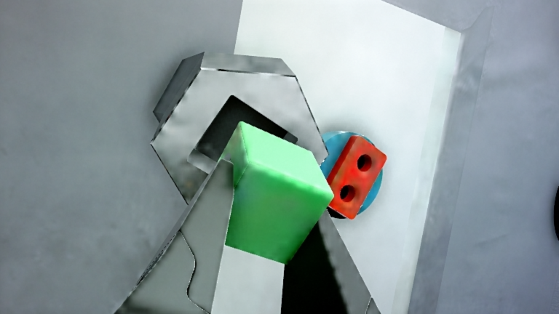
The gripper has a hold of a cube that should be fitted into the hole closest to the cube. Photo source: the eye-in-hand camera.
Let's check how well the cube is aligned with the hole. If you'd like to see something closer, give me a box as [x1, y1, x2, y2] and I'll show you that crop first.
[130, 0, 410, 280]
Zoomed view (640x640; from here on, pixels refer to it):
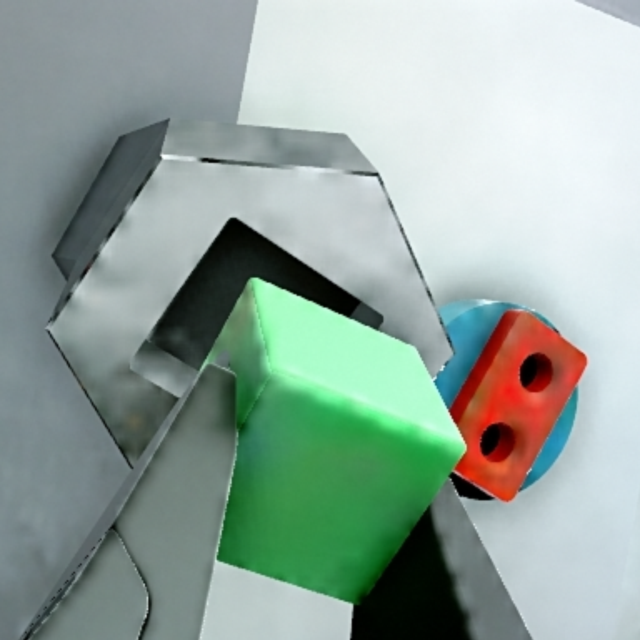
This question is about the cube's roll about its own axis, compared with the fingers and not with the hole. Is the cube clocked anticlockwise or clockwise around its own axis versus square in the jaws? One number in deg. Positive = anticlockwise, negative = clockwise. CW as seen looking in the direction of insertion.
1
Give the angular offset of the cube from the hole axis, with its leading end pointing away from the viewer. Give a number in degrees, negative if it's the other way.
-7
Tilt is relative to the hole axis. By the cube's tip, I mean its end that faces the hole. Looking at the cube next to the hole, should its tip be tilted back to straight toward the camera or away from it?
Its tip should be tilted back away from the camera.
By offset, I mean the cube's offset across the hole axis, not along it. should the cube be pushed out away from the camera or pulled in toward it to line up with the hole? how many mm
pulled in toward the camera, 2 mm
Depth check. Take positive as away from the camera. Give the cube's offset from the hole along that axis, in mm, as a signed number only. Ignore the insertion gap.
+2
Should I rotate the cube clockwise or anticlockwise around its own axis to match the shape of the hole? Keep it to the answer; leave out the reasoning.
Clockwise
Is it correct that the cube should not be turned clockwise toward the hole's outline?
No
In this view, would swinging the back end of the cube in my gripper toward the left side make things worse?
No
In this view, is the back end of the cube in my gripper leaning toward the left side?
No
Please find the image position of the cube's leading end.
(292, 388)
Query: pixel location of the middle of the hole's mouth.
(257, 342)
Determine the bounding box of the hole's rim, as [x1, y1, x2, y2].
[125, 214, 386, 457]
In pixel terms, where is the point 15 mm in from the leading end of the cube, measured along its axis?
(306, 444)
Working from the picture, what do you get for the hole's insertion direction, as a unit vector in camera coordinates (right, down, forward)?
[-0.12, -0.36, 0.92]
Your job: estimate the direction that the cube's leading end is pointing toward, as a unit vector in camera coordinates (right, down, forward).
[-0.17, -0.46, 0.87]
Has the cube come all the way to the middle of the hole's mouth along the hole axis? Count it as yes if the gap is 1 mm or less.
No
